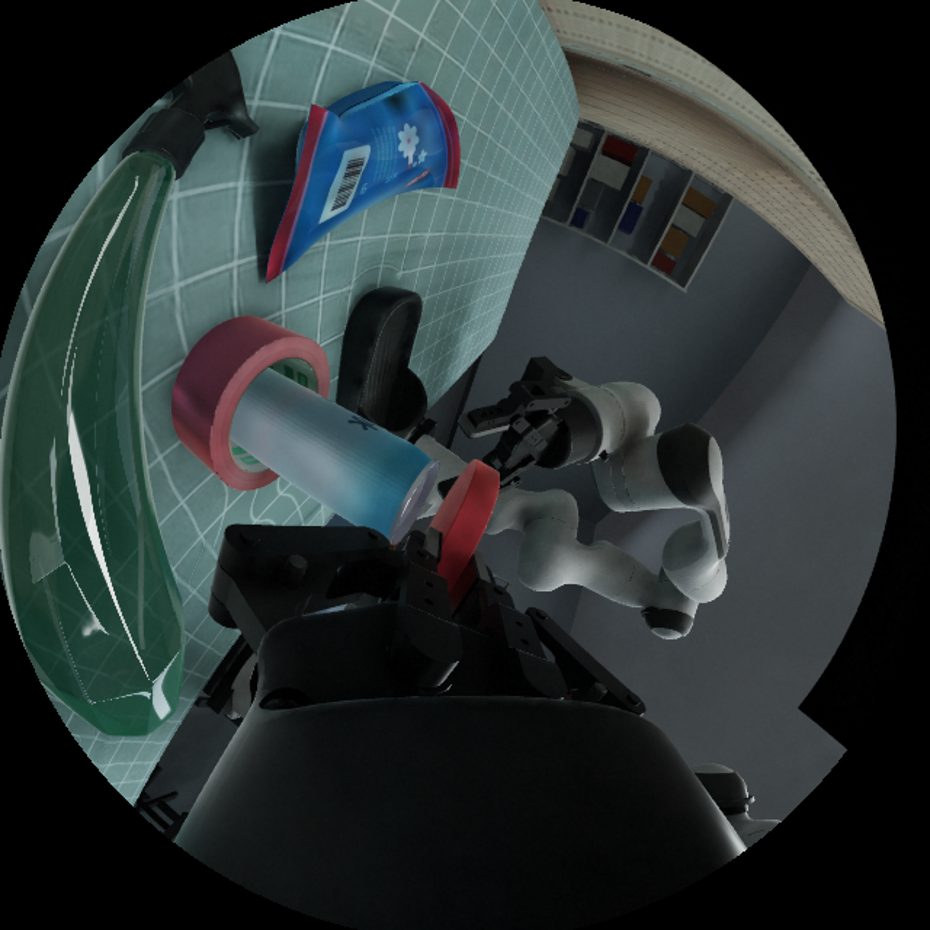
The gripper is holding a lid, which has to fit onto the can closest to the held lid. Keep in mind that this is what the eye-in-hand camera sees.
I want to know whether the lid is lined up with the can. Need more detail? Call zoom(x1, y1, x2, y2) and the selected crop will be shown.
zoom(350, 410, 570, 630)
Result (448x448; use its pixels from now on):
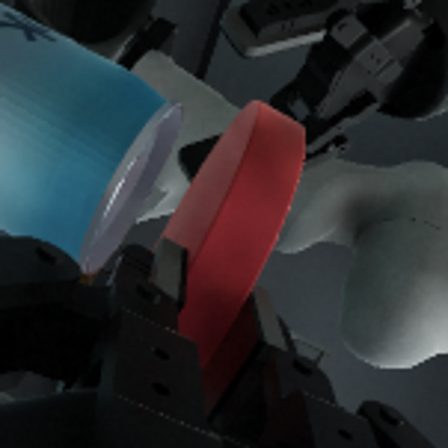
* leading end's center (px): [173, 244]
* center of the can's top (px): [137, 190]
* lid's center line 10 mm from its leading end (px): [203, 260]
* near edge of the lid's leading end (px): [193, 259]
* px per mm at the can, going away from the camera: 0.6
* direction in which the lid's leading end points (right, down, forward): [-0.87, -0.49, -0.10]
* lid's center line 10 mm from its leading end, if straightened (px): [203, 260]
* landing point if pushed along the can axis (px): [135, 223]
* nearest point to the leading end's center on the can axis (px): [180, 214]
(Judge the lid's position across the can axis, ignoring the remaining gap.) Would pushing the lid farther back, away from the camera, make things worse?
Yes
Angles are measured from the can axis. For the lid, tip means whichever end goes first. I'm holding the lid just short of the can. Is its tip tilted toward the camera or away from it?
Toward the camera.
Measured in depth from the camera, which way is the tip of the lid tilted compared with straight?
Toward the camera
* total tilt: 10.3 degrees
